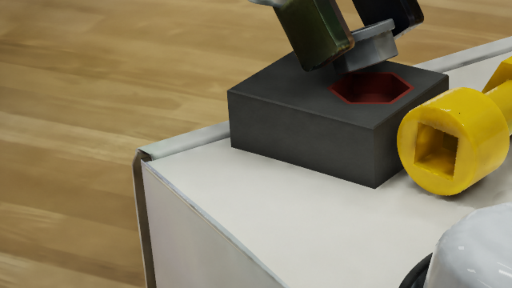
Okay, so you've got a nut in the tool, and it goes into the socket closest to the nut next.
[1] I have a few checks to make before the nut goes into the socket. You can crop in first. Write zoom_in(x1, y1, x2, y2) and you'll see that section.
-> zoom_in(280, 0, 450, 170)
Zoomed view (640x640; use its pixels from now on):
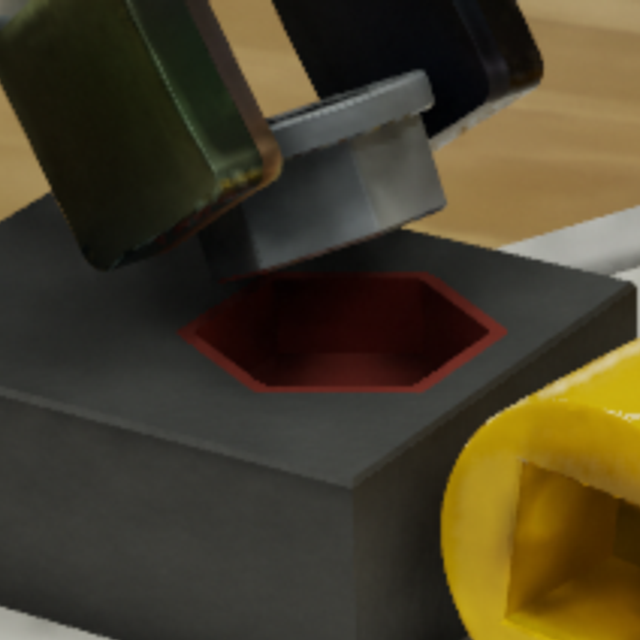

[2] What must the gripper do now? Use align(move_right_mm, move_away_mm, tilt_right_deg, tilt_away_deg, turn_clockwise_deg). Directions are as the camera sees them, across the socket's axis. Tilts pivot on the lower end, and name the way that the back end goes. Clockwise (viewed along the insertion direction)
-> align(0.7, -3.6, 17, -21, 0)
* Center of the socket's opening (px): (341, 331)
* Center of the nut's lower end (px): (331, 246)
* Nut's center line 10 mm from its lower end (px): (294, 135)
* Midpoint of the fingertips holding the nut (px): (325, 180)
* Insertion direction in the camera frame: [0.06, 0.89, 0.45]
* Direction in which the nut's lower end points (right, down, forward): [0.32, 0.94, 0.07]
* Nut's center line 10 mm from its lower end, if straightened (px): (327, 138)
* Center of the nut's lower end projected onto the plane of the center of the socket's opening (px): (333, 314)
